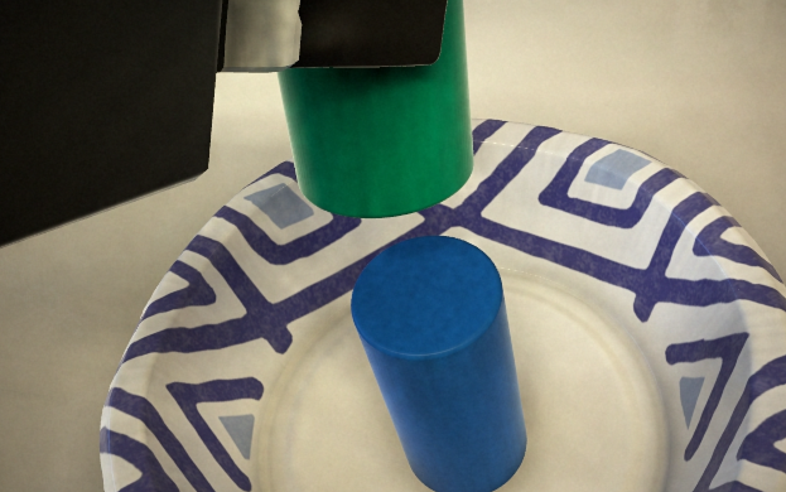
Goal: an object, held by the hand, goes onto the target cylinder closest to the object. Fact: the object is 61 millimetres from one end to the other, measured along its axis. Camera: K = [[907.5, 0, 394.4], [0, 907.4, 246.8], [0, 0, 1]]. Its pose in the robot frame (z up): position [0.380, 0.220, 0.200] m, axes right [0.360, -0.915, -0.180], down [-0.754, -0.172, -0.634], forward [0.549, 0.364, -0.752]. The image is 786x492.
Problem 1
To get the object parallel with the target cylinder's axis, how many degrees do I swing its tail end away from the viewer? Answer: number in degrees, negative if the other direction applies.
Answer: -15

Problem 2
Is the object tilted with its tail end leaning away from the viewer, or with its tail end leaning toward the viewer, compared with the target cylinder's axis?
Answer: Away

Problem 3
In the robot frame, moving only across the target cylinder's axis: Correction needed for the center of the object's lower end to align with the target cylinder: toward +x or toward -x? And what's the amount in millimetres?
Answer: +x, 1.9 mm

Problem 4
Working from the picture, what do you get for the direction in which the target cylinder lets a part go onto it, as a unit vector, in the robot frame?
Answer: [0.00, 0.00, -1.00]

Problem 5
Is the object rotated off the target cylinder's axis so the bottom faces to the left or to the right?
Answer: Left

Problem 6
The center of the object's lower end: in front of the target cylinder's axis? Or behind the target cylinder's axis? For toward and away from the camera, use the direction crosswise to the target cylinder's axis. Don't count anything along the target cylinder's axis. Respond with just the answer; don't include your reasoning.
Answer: In front

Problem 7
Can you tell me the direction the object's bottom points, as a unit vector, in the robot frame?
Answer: [-0.28, -0.04, -0.96]
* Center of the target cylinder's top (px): (424, 291)
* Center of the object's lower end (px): (386, 173)
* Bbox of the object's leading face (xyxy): [298, 132, 474, 221]
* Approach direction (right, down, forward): [0.18, 0.63, 0.75]
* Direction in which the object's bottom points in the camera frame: [0.11, 0.82, 0.56]
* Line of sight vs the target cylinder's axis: 38°
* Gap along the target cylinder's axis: 34.0 mm
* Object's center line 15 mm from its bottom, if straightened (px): (367, 103)
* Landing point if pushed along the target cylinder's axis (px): (419, 298)
